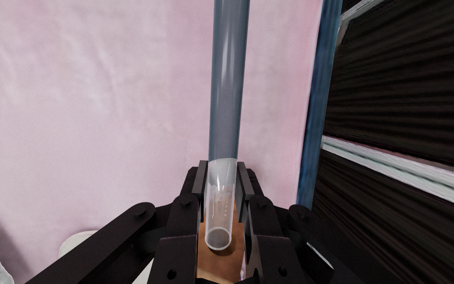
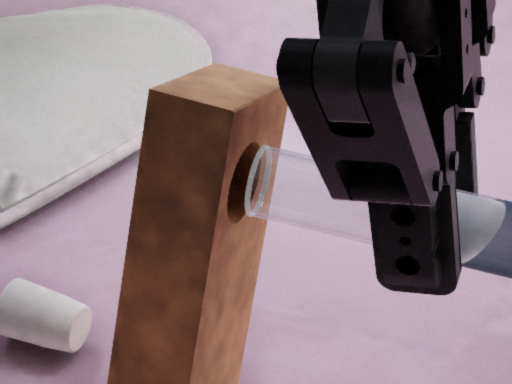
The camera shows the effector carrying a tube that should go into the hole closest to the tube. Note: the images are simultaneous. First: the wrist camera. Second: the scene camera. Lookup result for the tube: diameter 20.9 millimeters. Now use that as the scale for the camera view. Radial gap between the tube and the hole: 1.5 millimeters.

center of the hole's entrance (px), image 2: [244, 183]
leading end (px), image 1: [218, 238]
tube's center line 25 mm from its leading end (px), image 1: [219, 210]
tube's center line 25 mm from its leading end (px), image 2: [340, 200]

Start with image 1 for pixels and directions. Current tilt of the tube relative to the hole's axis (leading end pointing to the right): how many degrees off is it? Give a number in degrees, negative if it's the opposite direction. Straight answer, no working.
5

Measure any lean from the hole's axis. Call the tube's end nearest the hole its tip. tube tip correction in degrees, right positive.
-5

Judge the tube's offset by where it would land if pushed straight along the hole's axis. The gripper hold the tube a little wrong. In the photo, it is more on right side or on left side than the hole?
Left side

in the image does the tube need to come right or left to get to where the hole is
right
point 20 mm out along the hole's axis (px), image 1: [225, 219]
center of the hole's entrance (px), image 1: [221, 241]
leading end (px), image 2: [255, 180]
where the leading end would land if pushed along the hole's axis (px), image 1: [217, 240]
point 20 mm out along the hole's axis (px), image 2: [310, 201]
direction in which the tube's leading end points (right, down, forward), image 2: [-0.95, -0.22, 0.22]

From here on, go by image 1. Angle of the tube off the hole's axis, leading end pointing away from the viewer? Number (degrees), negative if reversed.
0
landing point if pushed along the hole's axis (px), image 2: [249, 178]
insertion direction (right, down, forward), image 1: [-0.15, 0.97, 0.21]
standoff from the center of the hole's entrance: 2.0 mm

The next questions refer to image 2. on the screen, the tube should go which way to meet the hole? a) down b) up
a

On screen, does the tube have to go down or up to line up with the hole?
Down
